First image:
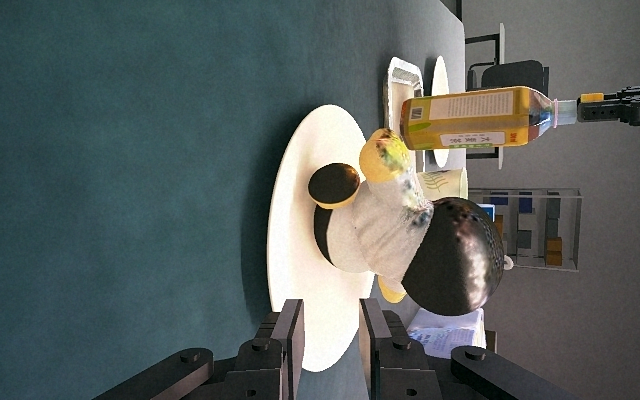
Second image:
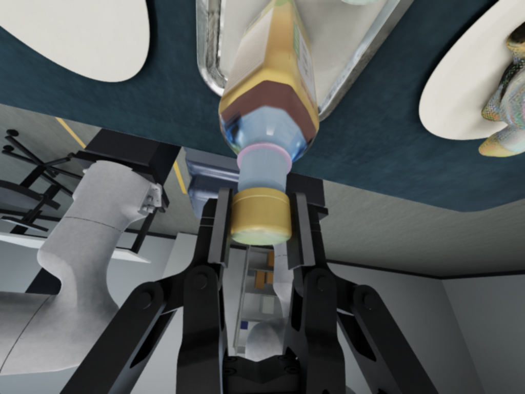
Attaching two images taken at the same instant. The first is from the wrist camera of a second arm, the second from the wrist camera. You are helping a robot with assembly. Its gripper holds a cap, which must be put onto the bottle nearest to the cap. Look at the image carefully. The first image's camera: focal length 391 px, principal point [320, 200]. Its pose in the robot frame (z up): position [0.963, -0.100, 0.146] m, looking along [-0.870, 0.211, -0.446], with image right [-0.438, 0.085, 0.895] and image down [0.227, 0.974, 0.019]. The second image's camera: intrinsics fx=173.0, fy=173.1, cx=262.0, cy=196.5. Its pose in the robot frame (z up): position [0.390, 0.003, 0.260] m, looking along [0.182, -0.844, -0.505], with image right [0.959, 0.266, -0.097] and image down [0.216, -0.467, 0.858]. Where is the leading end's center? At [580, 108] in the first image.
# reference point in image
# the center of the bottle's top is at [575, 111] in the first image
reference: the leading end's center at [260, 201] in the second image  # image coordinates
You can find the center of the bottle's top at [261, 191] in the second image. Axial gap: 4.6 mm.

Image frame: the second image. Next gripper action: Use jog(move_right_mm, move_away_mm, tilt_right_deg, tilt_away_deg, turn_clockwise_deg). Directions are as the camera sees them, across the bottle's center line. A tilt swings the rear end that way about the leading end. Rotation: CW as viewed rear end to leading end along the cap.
jog(-0.4, -3.4, -6, -1, 0)
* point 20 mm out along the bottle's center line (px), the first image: [595, 110]
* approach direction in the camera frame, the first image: [-0.89, -0.02, 0.45]
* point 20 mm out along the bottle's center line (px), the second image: [257, 225]
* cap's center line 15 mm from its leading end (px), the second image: [260, 227]
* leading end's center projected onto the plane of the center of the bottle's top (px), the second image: [261, 194]
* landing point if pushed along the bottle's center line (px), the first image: [575, 108]
